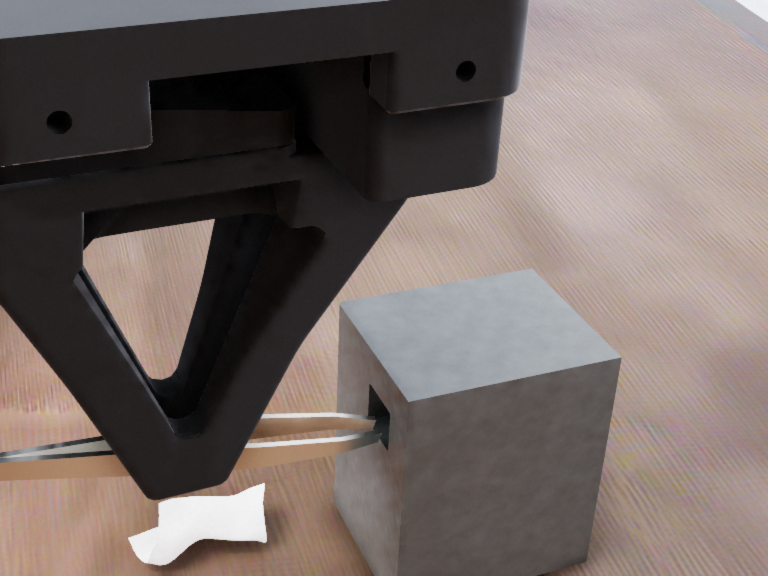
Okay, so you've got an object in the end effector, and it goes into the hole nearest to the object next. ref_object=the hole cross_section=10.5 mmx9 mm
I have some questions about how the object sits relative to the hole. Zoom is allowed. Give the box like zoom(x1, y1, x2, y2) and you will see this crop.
zoom(220, 290, 470, 540)
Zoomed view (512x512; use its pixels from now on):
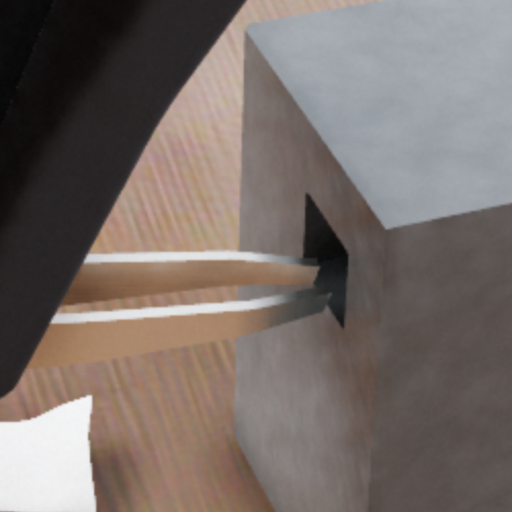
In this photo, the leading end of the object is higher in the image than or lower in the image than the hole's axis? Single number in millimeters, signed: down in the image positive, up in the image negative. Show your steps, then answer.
Leading end at [320, 284], hole at [325, 260]
Gap along the axis ≈ 1.4 mm
Pushed straight in, it lands at [333, 282]
Its miss has a component of 23.1 px down in the image
Scale that way ≈ 10.73 px/mm
Offset = 23.1 / 10.73 = 2.2 mm
Final answer: 2.2
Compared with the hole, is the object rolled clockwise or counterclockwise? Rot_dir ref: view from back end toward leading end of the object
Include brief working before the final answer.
Across its leading end, its midline runs from [311, 265] to [328, 304]
Matched to the hole, that would run from [310, 270] to [330, 299]
So it's rolled about 14° clockwise
Final answer: Clockwise
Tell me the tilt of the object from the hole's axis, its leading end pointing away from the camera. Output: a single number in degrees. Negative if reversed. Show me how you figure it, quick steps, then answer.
If it were straight, the object would be seen about 71° from end-on
It's seen about 65° from end-on
Its back end leans 71 - 65 = 6° closer to the camera, so its leading end points farther from the camera
Final answer: 6
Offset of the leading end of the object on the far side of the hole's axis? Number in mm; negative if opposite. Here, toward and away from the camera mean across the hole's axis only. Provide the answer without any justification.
-1.2
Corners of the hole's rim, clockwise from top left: [306, 190], [348, 253], [344, 331], [302, 266]
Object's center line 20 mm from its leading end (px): [118, 305]
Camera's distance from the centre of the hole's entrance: 23.1 cm
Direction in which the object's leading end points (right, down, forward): [0.90, -0.04, 0.43]
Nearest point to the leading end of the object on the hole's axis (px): [311, 263]
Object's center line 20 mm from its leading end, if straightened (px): [115, 329]
